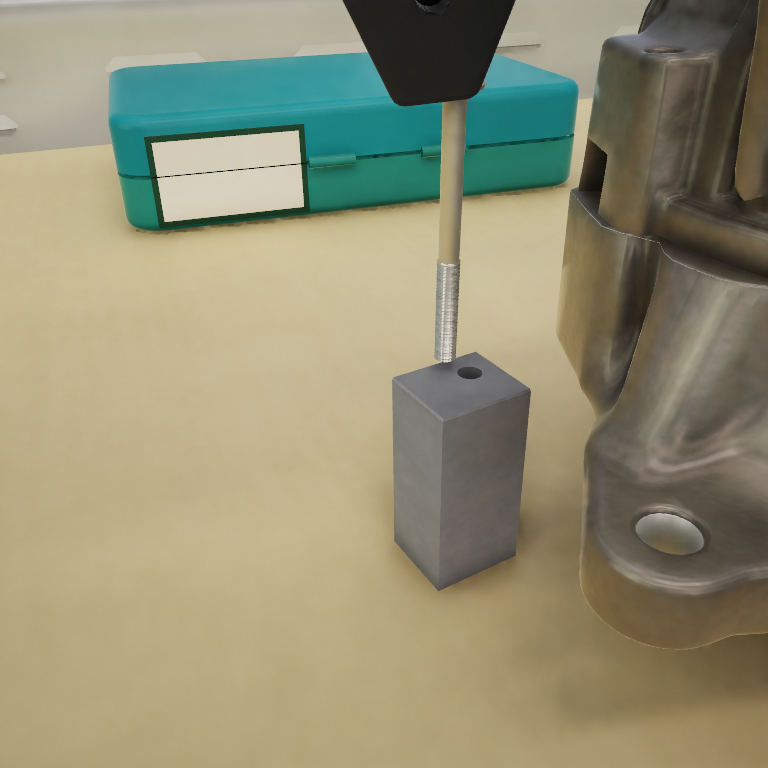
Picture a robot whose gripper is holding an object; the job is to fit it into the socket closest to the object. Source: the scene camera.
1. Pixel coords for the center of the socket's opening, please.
(469, 372)
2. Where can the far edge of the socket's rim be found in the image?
(469, 366)
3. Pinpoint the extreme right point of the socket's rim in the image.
(482, 373)
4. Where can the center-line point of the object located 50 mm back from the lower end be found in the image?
(453, 133)
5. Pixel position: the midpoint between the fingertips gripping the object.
(432, 90)
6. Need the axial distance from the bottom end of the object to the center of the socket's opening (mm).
2.2 mm
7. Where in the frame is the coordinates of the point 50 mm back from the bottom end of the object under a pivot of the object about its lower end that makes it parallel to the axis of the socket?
(451, 125)
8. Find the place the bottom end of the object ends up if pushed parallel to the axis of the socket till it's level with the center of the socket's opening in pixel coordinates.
(444, 367)
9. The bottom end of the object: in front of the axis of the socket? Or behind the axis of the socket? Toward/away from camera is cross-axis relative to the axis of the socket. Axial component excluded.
Behind
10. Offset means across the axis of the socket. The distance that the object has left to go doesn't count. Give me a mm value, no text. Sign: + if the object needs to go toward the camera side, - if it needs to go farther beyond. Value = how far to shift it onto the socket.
2.0
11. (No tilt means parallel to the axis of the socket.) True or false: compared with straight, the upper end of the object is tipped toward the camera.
True
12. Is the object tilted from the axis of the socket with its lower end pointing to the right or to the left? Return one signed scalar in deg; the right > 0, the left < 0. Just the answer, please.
-1
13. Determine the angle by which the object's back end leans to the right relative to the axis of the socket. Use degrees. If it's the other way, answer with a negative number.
1
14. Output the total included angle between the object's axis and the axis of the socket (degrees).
6°
